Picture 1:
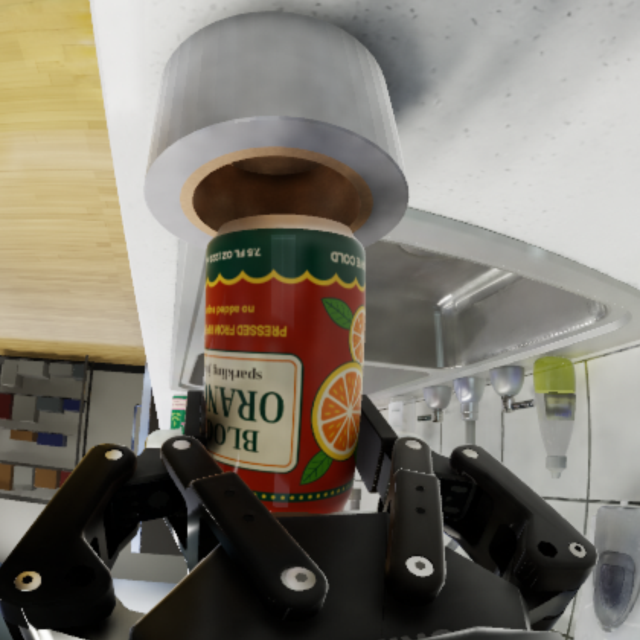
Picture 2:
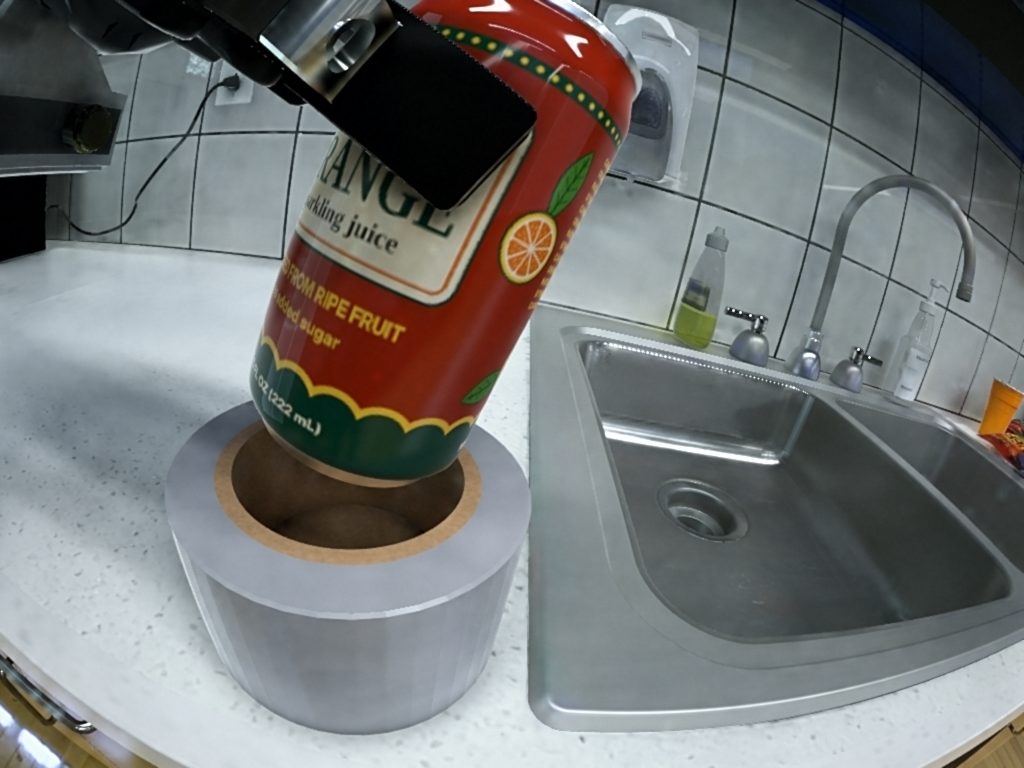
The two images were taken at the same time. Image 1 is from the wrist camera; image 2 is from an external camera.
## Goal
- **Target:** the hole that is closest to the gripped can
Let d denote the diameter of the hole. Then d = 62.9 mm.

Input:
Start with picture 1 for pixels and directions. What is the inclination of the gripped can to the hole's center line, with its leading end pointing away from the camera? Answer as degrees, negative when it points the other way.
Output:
-16
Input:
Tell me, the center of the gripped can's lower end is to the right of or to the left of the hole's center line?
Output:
right
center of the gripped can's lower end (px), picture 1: (285, 230)
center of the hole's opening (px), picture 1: (276, 207)
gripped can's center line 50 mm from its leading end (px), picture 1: (283, 367)
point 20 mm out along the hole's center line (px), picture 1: (276, 254)
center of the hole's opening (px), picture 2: (348, 465)
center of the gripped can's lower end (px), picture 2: (349, 427)
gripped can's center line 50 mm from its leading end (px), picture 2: (423, 246)
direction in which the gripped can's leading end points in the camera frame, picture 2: [-0.45, 0.85, 0.29]
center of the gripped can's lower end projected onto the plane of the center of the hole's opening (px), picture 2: (348, 458)
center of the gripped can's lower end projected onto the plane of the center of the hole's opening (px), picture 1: (285, 207)
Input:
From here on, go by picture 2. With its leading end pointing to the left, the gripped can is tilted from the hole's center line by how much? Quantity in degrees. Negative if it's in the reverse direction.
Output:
+16
